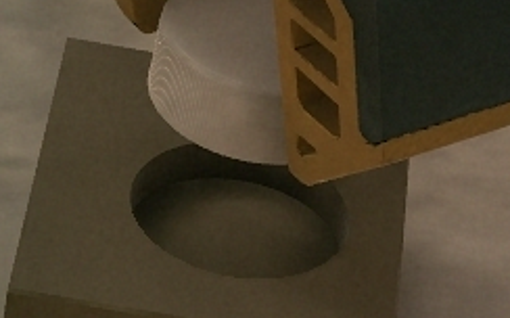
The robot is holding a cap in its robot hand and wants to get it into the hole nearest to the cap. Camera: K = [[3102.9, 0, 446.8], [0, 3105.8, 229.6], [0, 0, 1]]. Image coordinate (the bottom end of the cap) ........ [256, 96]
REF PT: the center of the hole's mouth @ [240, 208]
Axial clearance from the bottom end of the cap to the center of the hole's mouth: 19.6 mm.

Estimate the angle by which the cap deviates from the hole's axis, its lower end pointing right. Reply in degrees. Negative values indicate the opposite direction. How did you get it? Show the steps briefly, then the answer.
Lower end at [256, 96]
10 mm back along its center line: [266, 47]
If it were straight, that would be at [266, 47]
The difference has a component of 0.8 px right
At about 6.2 px/mm, that's 0.8 / 6.2 = 0.1 mm
Its rear end leans asin(0.1 / 10) = 1° that way, so its lower end points left
So: -1

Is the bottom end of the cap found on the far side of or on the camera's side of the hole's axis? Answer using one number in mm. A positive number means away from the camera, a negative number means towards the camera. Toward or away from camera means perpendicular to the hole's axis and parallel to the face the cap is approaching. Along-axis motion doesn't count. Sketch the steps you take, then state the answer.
Lower end at [256, 96], hole at [240, 208]
Gap along the axis ≈ 19.6 mm
Pushed straight in, it lands at [239, 190]
Its miss has a component of 17.0 px away from the camera
Scale that way ≈ 3.62 px/mm
Offset = 17.0 / 3.62 = 4.7 mm
So: 4.7
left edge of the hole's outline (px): [130, 187]
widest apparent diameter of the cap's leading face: 219 px
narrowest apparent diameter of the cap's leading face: 127 px
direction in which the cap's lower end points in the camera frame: [-0.20, 0.77, 0.61]
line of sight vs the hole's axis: 53 deg
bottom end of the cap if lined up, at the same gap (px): [257, 113]
